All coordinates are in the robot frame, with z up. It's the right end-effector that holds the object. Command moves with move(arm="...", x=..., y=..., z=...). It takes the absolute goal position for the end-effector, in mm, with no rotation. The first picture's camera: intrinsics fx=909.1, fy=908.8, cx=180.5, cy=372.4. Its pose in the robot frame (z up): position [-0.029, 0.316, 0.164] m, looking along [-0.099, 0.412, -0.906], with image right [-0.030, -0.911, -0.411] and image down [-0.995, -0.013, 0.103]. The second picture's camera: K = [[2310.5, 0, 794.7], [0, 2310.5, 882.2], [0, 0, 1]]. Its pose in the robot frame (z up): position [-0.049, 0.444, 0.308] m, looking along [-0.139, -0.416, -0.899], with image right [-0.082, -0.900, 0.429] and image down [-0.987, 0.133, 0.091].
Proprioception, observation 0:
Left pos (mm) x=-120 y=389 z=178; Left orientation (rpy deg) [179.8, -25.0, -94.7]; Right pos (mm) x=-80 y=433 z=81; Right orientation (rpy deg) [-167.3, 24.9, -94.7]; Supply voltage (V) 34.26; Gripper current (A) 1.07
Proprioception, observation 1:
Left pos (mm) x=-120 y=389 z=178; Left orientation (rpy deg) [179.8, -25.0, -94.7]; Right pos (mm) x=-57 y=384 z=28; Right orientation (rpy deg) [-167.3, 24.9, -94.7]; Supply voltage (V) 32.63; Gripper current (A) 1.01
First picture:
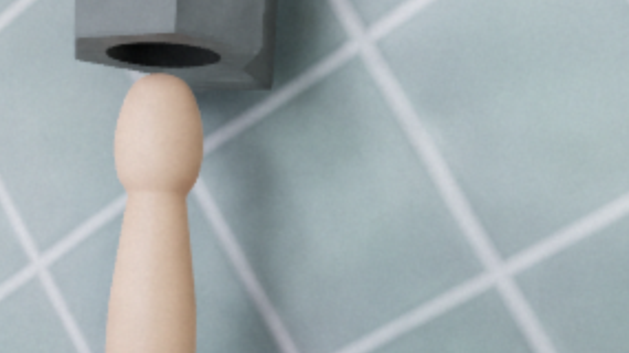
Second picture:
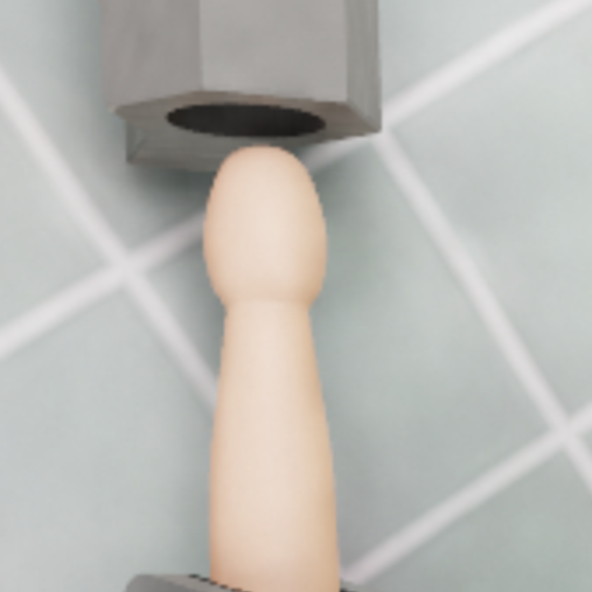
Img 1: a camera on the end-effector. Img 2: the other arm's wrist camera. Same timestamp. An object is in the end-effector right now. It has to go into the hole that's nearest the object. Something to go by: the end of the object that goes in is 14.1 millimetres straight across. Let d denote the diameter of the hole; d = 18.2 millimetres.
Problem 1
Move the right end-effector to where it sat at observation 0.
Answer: move(arm="right", x=-80, y=433, z=81)
